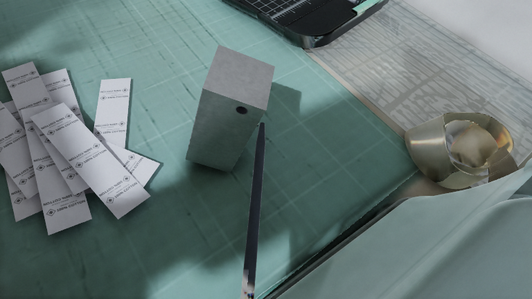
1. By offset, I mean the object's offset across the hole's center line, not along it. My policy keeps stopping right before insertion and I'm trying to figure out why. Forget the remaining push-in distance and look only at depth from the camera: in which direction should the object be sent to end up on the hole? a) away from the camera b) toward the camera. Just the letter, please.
a
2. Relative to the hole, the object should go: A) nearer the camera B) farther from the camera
B
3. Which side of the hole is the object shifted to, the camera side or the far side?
The camera side, 4 mm.
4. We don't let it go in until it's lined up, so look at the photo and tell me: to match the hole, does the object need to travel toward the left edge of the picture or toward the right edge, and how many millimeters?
Toward the left edge, 12 mm
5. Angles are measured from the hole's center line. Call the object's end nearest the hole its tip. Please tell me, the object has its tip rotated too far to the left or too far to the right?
Too far to the left.
